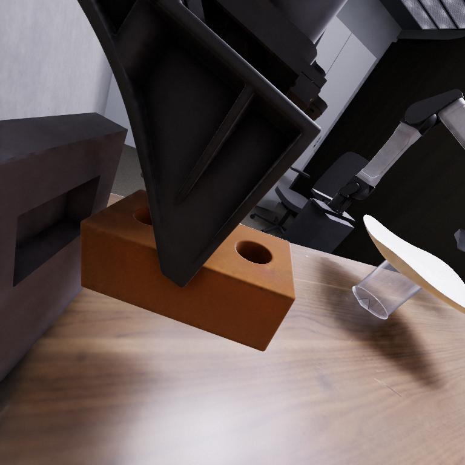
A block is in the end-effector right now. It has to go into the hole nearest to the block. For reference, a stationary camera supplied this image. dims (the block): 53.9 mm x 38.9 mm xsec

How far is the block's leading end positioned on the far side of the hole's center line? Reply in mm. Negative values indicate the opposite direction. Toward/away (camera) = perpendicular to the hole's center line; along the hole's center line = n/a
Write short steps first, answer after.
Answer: Leading end at (113, 232), hole at (62, 224)
Gap along the axis ≈ 19.0 mm
Pushed straight in, it lands at (80, 217)
Its miss has a component of 11.7 px to the far side
Scale that way ≈ 0.81 px/mm
Offset = 11.7 / 0.81 = 14.4 mm
Final answer: 14.4
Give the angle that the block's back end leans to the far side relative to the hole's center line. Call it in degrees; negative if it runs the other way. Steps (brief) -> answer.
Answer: If it were straight, the block would be seen about 76° from end-on
It's seen about 64° from end-on
Its back end leans 76 - 64 = 12° to the near side, so its leading end points to the far side
Final answer: -12
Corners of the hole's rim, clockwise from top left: (17, 216), (100, 174), (87, 228), (12, 287)
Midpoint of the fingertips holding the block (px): (185, 258)
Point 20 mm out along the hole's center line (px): (101, 241)
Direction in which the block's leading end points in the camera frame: [-0.94, -0.33, 0.01]
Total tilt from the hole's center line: 13°
